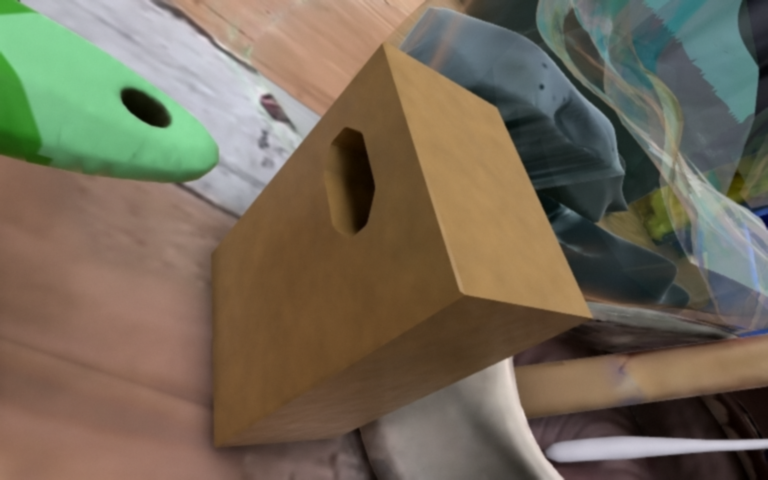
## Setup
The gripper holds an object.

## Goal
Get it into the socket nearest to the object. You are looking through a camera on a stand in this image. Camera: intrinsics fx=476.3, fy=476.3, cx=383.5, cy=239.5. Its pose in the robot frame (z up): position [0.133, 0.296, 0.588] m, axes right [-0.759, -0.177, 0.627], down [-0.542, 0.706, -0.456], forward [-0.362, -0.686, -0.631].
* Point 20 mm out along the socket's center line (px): [270, 154]
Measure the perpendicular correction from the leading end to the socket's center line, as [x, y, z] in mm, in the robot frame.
[1.2, -2.6, 3.5]
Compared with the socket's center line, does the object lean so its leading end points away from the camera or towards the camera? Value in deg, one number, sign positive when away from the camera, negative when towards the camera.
6
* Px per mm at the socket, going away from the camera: 2.2
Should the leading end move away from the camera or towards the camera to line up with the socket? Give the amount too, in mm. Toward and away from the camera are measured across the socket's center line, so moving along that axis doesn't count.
Towards, 0.6 mm
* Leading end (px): [214, 159]
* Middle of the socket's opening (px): [347, 180]
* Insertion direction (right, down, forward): [0.76, 0.19, 0.62]
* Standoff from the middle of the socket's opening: 30.7 mm
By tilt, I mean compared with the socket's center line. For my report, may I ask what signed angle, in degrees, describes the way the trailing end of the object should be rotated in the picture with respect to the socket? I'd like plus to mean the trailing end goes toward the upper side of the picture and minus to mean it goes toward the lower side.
-6°
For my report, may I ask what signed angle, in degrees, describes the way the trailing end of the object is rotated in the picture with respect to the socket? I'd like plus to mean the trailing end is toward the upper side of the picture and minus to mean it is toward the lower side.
+6°
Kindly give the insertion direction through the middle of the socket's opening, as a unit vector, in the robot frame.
[-0.91, -0.42, 0.00]
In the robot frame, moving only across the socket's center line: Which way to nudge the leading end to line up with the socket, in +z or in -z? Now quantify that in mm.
+z, 3.5 mm
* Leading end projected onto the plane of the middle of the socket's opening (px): [340, 197]
